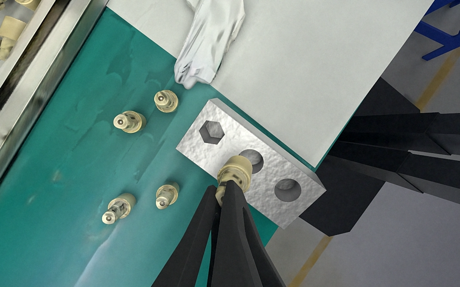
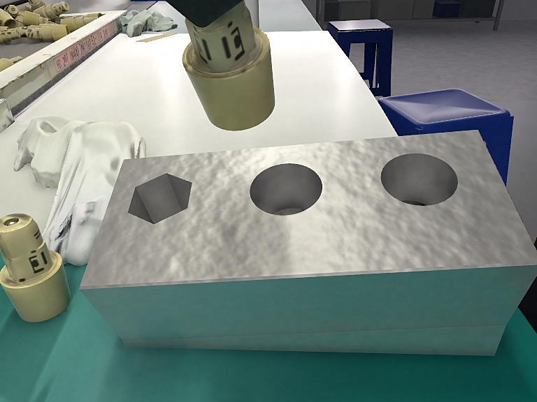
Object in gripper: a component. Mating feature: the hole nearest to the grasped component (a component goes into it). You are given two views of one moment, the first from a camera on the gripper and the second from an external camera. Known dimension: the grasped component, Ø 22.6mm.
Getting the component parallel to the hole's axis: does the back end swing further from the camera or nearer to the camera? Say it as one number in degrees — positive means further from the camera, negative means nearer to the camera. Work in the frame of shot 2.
7
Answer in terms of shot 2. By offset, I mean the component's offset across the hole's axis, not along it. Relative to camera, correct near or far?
Near
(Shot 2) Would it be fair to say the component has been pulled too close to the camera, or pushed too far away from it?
pushed
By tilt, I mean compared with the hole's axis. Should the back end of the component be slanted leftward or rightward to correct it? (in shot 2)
It should be slanted rightward.
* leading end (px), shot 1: [239, 167]
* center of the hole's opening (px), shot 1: [250, 161]
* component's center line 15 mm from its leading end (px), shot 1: [234, 177]
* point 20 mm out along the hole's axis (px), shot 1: [248, 170]
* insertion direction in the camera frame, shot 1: [0.15, -0.26, 0.95]
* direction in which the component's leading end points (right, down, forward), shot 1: [0.24, -0.34, 0.91]
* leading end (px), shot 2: [240, 106]
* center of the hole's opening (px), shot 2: [285, 188]
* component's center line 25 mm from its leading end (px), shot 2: [220, 30]
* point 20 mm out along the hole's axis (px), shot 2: [279, 142]
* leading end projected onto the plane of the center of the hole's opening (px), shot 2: [256, 185]
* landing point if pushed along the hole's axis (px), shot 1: [242, 153]
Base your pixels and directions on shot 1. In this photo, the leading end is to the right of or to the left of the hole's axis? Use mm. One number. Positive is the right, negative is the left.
-7.8
